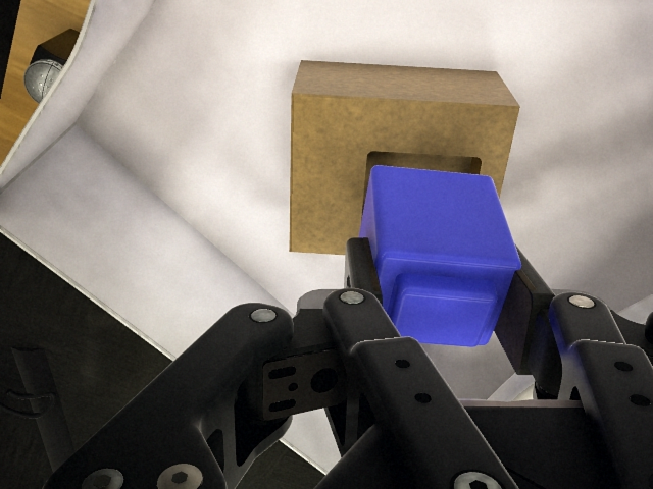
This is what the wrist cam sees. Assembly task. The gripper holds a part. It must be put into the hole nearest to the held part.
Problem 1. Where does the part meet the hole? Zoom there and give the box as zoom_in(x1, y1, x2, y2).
zoom_in(280, 70, 570, 360)
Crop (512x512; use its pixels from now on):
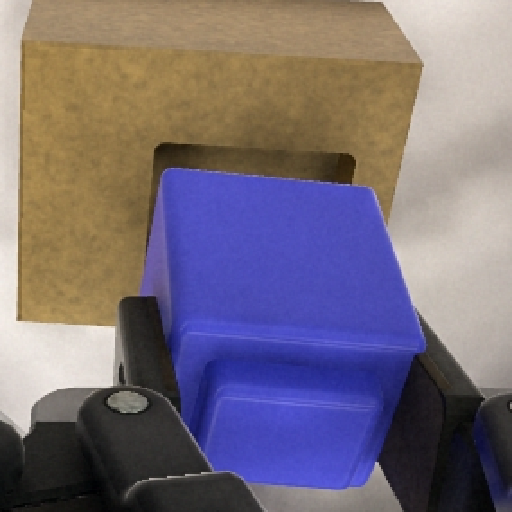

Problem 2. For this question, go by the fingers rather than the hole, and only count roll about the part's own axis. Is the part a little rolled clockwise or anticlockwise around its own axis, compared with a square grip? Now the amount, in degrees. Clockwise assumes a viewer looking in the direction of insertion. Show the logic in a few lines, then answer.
Across its leading end, its midline runs from (148, 239) to (350, 258)
Square in the fingers, that would run from (147, 245) to (351, 252)
So it's rolled about 4° clockwise
So: clockwise, 4°

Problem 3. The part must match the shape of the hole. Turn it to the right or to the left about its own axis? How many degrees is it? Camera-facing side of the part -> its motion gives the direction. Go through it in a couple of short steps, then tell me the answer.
Across its leading end, its midline runs from (148, 239) to (350, 258)
Matched to the hole, that would run from (147, 244) to (351, 253)
So it's rolled about 4° to the right
So: left, 4°

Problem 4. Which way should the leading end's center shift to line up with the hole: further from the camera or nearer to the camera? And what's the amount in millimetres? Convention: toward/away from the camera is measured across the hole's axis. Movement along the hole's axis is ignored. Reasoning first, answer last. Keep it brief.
Leading end at (249, 248), hole at (244, 228)
Gap along the axis ≈ 15.3 mm
Pushed straight in, it lands at (242, 208)
Its miss has a component of 19.6 px nearer to the camera
Scale that way ≈ 4.71 px/mm
Offset = 19.6 / 4.71 = 4.2 mm
So: further, 4.2 mm

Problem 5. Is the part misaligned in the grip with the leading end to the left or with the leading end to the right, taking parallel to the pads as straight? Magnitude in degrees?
right, 1°

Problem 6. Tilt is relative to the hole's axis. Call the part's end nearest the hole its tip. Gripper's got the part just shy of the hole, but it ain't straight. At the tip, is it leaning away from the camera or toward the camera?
Toward

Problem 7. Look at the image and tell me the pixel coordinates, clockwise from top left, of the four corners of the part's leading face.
(162, 162), (375, 182), (326, 325), (135, 308)

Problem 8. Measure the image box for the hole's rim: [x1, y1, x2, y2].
[141, 142, 357, 307]

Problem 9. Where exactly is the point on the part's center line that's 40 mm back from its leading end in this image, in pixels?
(278, 416)

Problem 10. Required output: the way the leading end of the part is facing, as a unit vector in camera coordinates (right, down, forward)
[0.01, -0.66, 0.76]

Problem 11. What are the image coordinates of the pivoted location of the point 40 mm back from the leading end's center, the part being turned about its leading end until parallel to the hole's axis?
(274, 385)
